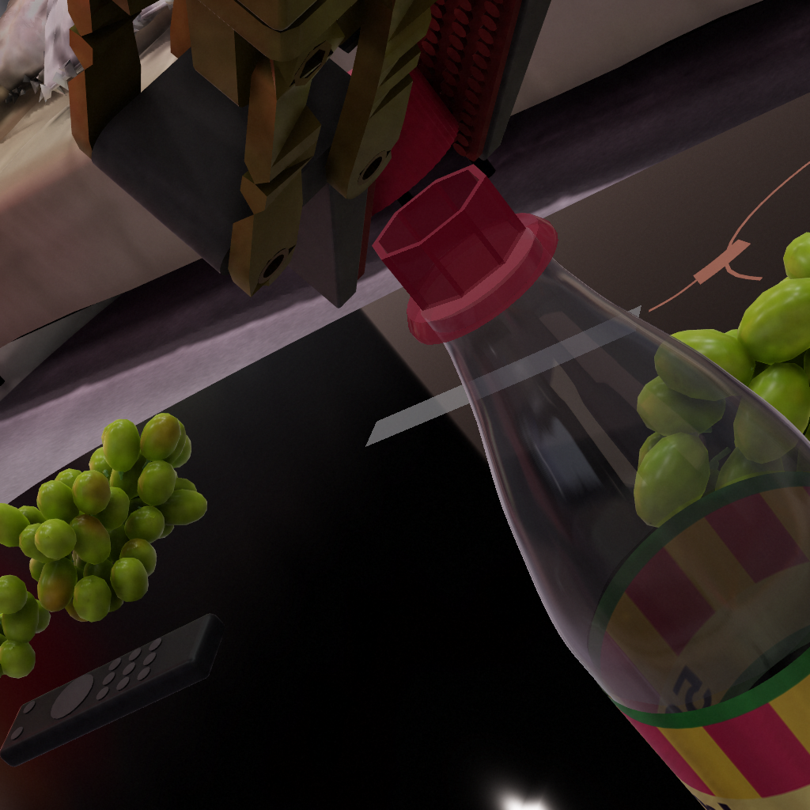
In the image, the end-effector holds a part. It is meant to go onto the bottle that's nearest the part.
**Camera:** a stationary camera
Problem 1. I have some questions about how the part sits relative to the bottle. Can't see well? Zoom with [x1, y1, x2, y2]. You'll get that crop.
[270, 90, 540, 360]
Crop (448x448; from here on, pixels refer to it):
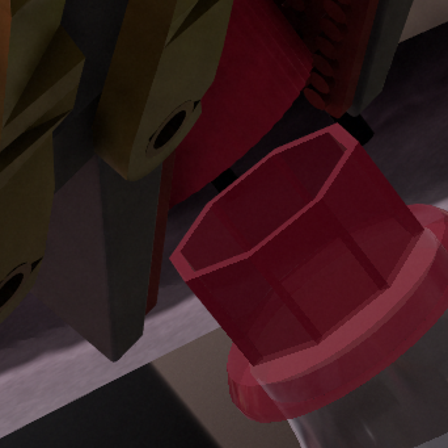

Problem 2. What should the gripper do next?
Move the part 1 mm to the right and 3 mm toward the viewer. Then push it straight on.

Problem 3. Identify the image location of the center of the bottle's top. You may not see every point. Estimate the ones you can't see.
(262, 201)

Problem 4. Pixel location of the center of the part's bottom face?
(196, 139)

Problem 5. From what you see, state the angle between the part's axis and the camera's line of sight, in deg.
73.8°

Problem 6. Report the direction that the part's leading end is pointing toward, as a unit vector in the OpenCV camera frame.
[0.59, 0.71, 0.39]

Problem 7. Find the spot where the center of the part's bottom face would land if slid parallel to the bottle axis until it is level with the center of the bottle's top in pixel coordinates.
(245, 202)

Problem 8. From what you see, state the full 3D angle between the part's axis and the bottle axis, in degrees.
0.6°
